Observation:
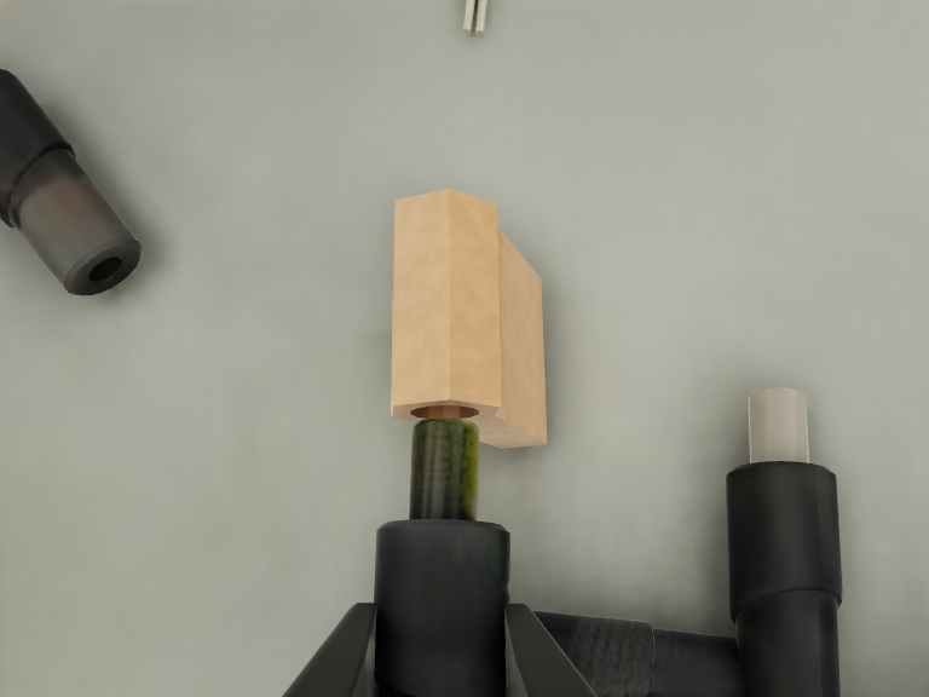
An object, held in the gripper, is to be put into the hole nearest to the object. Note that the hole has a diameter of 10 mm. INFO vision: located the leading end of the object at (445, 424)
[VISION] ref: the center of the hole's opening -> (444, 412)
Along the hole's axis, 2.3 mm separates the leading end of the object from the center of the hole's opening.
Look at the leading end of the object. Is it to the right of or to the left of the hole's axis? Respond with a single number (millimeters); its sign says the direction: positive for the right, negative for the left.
0.1
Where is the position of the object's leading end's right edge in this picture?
(479, 425)
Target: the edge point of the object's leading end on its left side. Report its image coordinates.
(411, 424)
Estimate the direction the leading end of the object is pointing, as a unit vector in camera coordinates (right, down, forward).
[0.02, -0.95, 0.30]
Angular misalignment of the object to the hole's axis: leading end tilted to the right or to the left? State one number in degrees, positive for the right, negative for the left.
1.5
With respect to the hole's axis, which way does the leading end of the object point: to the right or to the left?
right
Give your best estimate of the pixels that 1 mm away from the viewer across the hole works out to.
1.4
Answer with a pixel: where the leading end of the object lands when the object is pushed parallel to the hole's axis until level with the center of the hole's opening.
(445, 408)
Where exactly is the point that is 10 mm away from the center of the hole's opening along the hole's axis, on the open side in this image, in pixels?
(445, 482)
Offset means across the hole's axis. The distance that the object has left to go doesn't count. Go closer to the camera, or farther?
Farther.
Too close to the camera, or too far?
Too close.
